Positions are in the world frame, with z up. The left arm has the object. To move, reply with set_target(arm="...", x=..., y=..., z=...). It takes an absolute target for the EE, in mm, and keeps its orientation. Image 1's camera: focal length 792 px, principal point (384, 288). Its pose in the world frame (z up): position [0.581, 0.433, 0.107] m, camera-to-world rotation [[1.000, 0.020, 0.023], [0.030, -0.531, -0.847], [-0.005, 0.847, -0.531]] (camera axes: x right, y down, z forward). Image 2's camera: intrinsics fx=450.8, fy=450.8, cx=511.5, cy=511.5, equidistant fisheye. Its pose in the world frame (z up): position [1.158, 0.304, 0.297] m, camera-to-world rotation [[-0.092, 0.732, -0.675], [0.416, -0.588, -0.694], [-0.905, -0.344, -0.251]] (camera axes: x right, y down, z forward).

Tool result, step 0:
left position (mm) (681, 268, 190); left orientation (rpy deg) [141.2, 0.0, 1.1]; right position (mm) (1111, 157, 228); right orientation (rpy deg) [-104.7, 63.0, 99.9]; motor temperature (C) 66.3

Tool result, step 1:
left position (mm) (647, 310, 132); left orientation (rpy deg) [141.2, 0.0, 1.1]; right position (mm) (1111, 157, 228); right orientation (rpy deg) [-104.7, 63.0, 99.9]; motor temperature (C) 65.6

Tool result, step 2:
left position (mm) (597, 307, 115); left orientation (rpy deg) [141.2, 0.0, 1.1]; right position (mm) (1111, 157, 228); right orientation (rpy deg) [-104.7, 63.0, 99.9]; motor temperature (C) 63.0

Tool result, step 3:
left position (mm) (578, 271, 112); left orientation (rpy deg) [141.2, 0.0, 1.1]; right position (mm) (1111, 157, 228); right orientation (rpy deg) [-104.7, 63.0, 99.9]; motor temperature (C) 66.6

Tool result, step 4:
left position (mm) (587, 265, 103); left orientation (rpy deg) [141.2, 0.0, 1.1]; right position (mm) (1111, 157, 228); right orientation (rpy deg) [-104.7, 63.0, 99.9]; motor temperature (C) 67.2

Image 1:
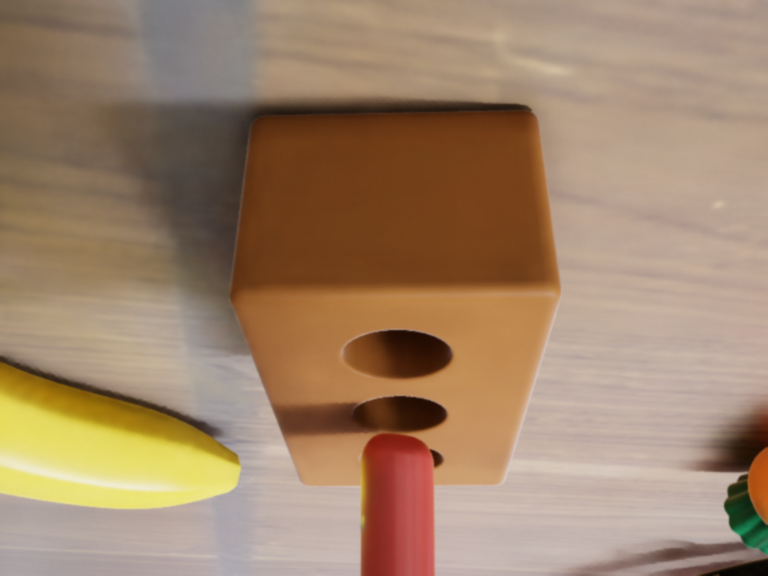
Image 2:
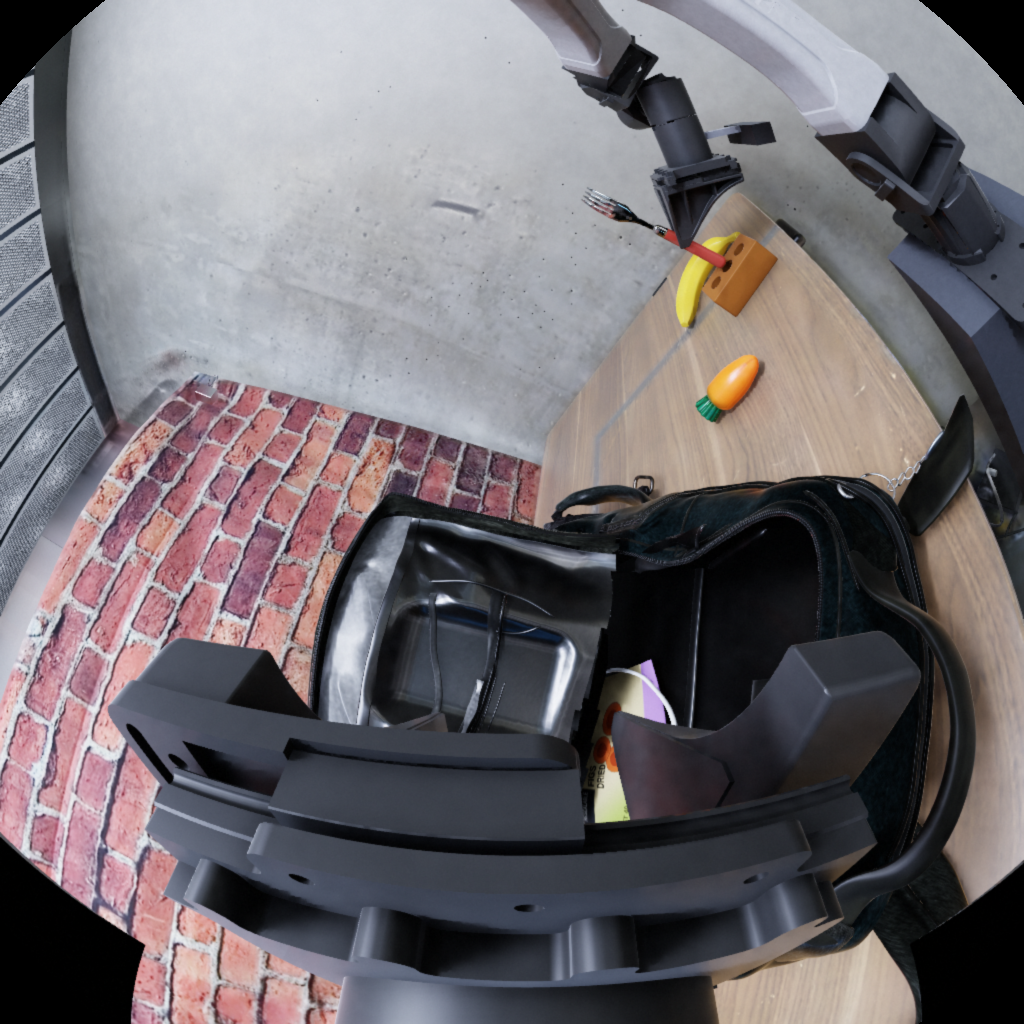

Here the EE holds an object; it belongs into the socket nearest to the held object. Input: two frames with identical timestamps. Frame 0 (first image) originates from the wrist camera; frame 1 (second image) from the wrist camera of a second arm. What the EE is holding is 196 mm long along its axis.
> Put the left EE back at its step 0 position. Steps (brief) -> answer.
Now at (587, 265, 103)
Move by (94, 3, 87)
x: 587 + 94 = 681
y: 265 + 3 = 268
z: 103 + 87 = 190
Answer: set_target(arm="left", x=681, y=268, z=190)
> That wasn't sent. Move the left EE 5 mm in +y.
set_target(arm="left", x=587, y=270, z=103)
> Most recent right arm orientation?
[-104.7, 63.0, 99.9]
